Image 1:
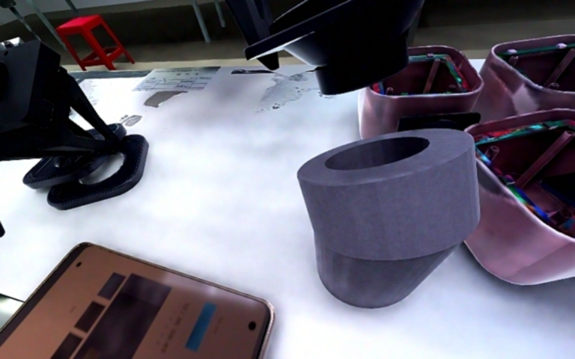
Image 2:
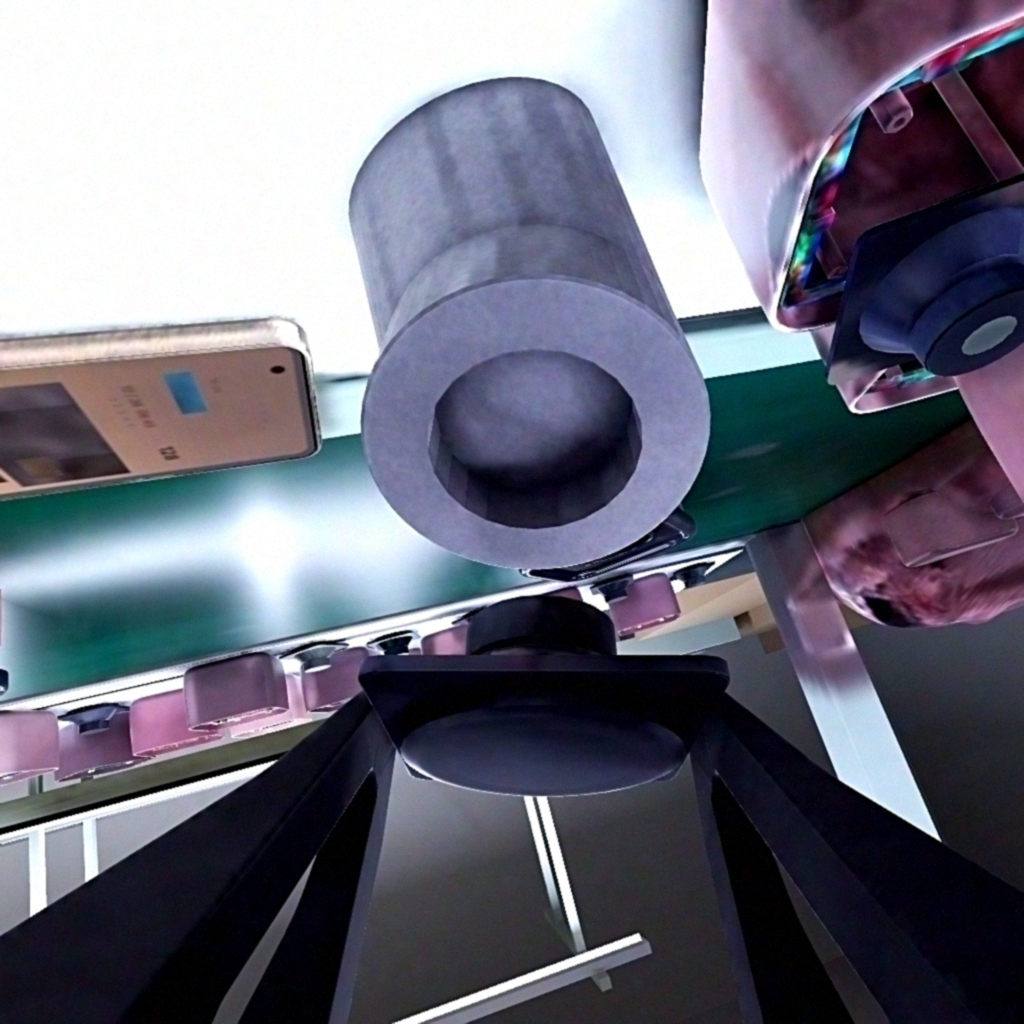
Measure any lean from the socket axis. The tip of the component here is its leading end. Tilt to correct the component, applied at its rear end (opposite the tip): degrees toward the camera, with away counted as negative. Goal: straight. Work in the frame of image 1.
-12°
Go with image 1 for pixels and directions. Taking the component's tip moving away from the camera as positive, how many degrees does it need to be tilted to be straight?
-12°
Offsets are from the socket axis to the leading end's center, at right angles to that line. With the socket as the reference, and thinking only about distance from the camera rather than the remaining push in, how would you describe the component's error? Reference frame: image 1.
Closer to the camera than the target
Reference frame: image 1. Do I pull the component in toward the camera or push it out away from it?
Push it out away from the camera, 20.9 mm.
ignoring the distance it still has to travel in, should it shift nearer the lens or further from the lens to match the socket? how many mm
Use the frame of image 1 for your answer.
further from the lens, 20.9 mm
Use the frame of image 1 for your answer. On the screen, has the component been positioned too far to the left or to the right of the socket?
It has been positioned too far to the right.
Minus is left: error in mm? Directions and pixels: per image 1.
1.4 mm
